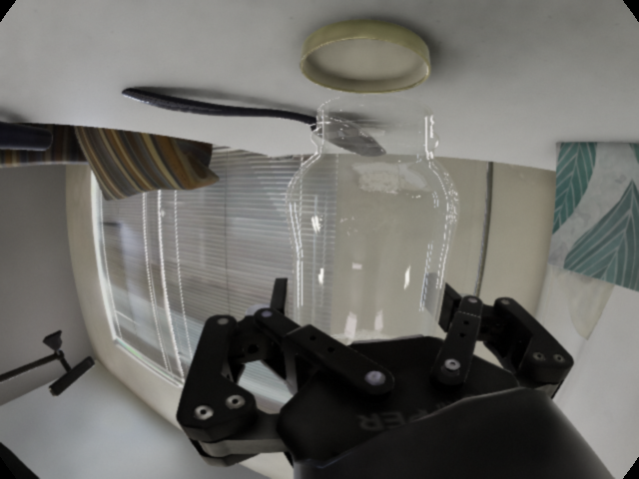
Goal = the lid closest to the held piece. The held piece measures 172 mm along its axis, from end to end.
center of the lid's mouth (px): (365, 71)
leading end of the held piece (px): (375, 112)
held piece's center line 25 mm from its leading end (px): (375, 159)
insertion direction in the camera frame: [0.03, -0.98, -0.18]
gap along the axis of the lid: 21 mm
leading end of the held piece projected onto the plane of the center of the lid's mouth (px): (375, 75)

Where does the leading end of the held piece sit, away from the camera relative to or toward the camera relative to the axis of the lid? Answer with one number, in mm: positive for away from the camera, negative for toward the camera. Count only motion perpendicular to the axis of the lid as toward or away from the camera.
5
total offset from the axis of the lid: 7 mm
